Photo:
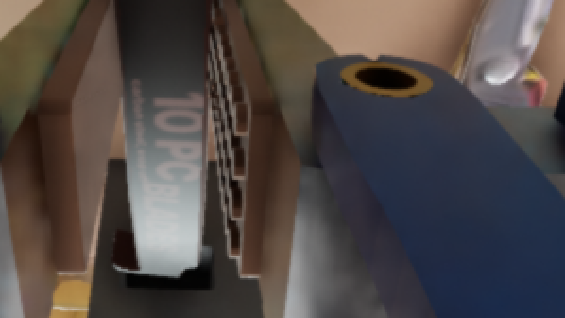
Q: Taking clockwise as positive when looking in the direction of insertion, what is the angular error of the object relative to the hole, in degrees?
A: 2.3°
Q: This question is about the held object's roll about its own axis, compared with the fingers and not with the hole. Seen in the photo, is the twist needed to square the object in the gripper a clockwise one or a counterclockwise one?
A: It's a counterclockwise twist.
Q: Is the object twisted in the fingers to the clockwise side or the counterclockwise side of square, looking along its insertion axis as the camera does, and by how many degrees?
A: the clockwise side, 2.8 degrees
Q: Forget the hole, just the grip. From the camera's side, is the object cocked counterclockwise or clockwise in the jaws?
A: clockwise
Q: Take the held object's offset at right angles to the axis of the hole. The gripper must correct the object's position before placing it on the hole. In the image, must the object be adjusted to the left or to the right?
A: To the right
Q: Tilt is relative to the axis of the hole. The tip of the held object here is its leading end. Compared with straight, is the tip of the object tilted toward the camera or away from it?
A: The tip is tilted 10.5° away from the camera.
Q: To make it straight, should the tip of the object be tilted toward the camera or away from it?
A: The tip should be tilted 10.5° toward the camera.
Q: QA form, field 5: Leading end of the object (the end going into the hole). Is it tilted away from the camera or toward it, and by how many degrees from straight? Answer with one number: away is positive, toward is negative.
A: 10.5°
